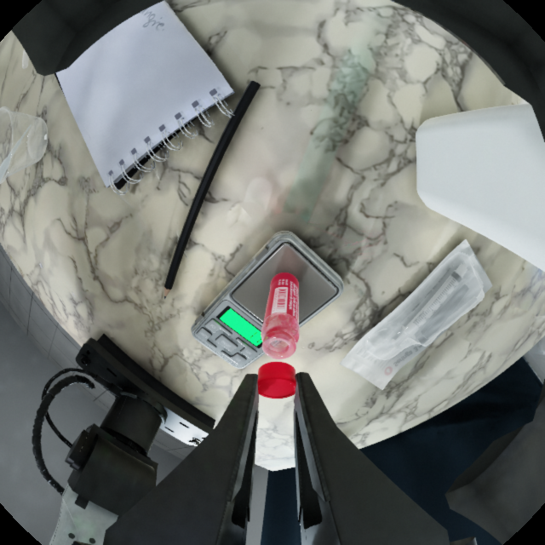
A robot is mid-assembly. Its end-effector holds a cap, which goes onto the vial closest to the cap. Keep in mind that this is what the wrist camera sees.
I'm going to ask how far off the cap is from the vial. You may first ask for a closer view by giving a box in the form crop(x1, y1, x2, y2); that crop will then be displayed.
crop(230, 300, 330, 400)
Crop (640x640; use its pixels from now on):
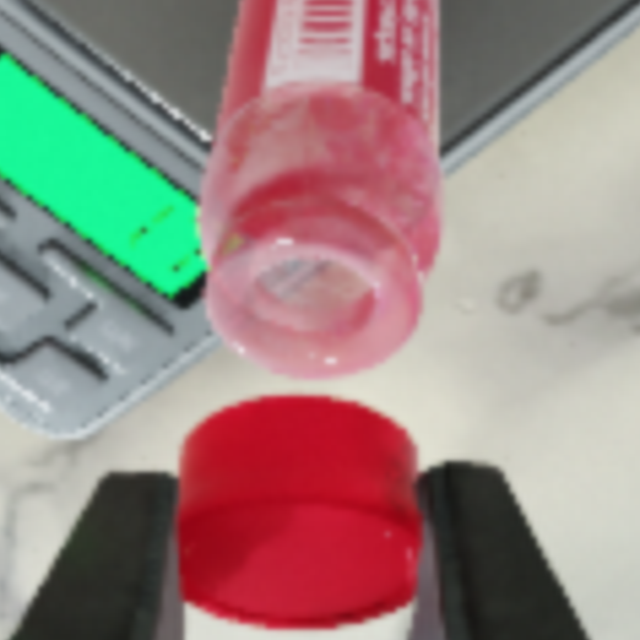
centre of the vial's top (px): (312, 310)
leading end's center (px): (299, 458)
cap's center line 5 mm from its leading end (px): (298, 520)
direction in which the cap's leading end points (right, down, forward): [0.02, -0.56, 0.83]
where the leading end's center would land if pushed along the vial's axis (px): (310, 341)
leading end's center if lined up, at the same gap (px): (300, 427)
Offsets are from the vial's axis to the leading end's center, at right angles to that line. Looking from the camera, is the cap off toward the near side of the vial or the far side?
Far side
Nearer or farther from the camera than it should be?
farther
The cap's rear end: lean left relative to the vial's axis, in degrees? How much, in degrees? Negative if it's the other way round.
-3.9
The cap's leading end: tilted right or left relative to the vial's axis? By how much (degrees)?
3.9° left
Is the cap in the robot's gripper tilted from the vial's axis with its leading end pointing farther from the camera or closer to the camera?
closer
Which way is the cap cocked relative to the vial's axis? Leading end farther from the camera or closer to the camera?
closer
